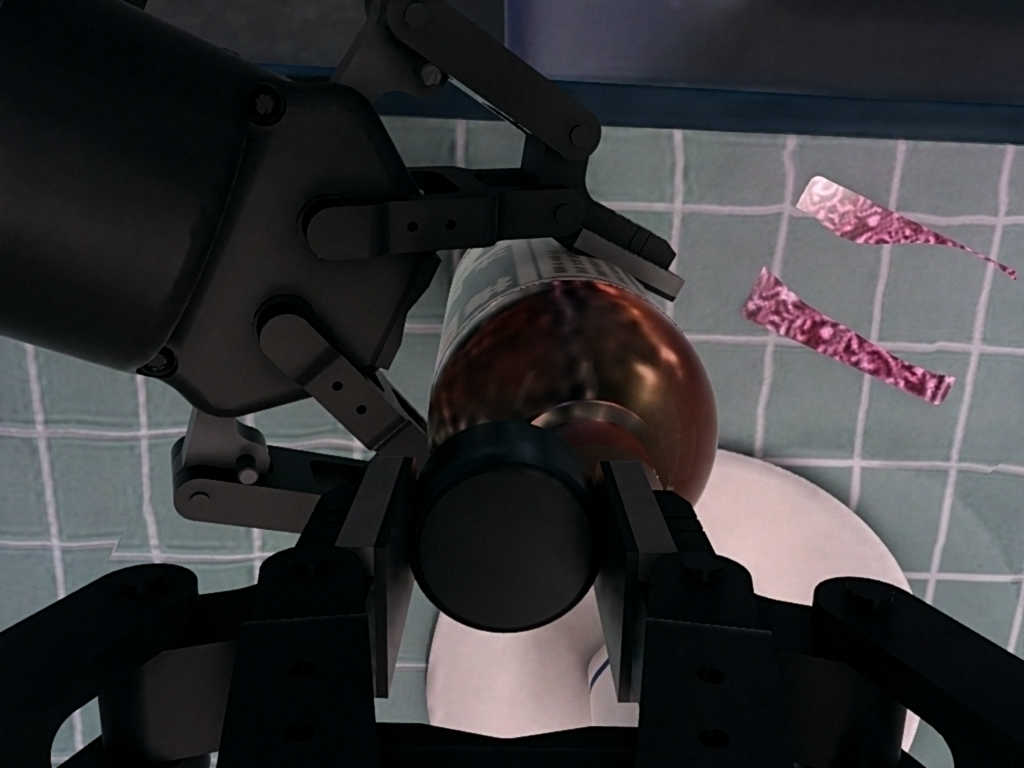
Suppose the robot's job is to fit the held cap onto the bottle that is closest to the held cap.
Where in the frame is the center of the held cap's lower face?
[505, 505]
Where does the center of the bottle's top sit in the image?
[594, 512]
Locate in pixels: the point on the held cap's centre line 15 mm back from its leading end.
[505, 546]
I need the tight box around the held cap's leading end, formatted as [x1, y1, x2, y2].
[414, 419, 596, 586]
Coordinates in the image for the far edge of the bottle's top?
[604, 577]
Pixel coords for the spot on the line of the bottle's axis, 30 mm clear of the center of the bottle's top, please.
[617, 598]
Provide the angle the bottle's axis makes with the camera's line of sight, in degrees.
24.7°
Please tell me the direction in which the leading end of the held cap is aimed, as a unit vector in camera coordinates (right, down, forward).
[-0.01, -0.30, 0.96]
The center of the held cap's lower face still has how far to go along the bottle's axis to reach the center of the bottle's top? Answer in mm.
4.0 mm
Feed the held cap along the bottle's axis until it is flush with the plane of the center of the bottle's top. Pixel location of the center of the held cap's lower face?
[504, 496]
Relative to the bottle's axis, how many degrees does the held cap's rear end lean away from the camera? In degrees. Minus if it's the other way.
0.9
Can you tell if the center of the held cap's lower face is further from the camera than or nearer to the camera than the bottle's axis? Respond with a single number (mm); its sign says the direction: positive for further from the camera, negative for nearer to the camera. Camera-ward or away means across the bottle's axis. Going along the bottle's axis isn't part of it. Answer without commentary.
-5.7
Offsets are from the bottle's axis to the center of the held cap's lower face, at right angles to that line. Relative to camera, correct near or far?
Far
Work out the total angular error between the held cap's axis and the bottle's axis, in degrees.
1.3°
